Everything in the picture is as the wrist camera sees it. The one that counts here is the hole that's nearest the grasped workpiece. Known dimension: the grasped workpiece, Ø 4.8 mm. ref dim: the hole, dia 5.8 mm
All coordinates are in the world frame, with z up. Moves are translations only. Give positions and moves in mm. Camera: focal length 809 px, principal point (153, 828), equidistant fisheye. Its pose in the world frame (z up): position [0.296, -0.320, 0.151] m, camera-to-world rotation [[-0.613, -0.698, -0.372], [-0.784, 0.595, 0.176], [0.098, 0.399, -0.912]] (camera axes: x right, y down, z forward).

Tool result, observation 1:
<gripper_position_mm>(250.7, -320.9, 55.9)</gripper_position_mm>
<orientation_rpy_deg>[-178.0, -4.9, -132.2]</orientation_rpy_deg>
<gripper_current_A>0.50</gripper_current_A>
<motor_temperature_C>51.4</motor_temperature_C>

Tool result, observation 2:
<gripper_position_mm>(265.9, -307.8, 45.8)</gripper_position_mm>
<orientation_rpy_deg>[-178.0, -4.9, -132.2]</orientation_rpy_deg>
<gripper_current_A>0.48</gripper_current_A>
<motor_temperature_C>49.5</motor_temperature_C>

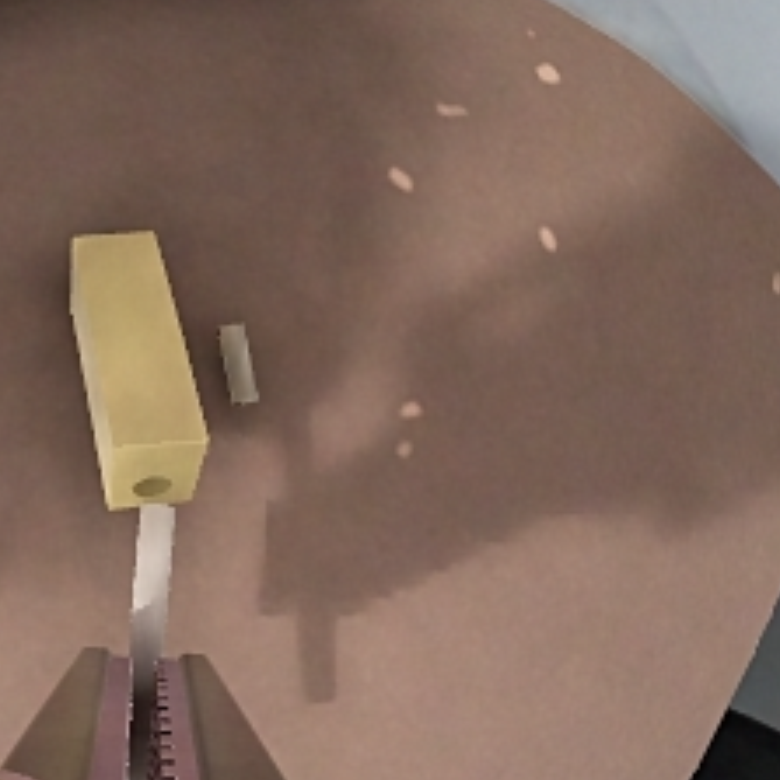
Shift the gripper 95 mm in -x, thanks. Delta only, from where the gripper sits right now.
(-95.0, 0.0, 0.0)

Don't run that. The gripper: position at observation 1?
(250.7, -320.9, 55.9)
